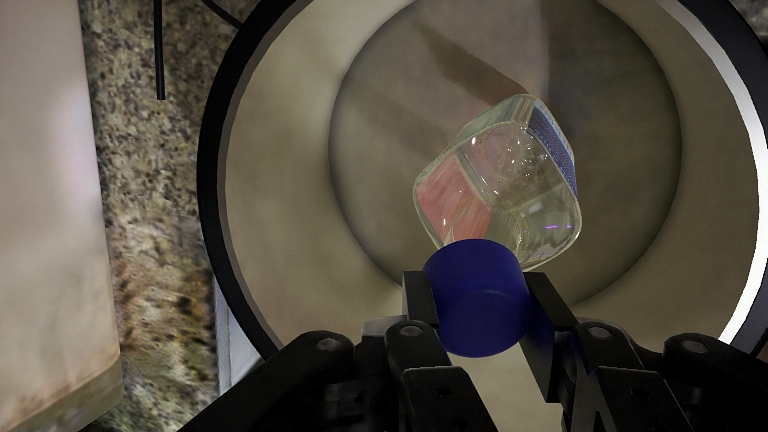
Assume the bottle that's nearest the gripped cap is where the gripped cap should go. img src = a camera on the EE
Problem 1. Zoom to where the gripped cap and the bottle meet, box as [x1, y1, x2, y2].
[390, 190, 560, 360]
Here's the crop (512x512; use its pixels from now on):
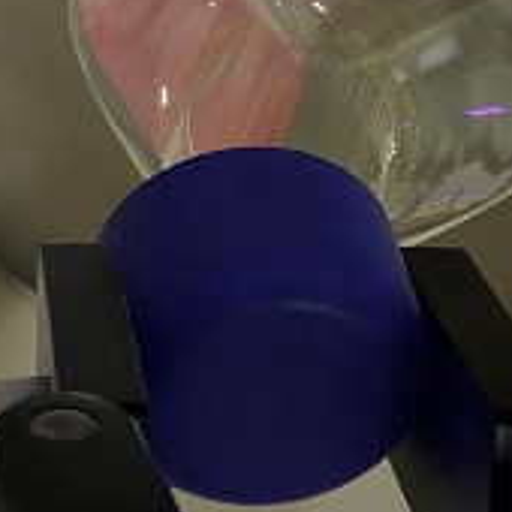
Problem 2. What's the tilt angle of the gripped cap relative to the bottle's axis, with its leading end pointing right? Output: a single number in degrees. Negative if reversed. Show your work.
Leading end at (241, 270)
20 mm back along its center line: (274, 407)
If it were straight, that would be at (209, 361)
The difference has a component of 76.8 px right
At about 11.16 px/mm, that's 76.8 / 11.16 = 6.9 mm
Its rear end leans asin(6.9 / 20) = 20° that way, so its leading end points left
Answer: -20
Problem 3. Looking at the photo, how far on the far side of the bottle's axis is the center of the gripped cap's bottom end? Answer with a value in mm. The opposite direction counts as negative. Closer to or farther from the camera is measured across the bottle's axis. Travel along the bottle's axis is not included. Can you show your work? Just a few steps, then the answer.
Leading end at (241, 270), bottle at (270, 179)
Gap along the axis ≈ 25.7 mm
Pushed straight on, it lands at (272, 178)
Its miss has a component of 1.2 px to the near side
Scale that way ≈ 7.96 px/mm
Offset = 1.2 / 7.96 = 0.2 mm
Answer: -0.2
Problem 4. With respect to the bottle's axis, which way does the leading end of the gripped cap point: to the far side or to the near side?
near side
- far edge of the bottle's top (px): (238, 273)
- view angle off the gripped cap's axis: 40 degrees
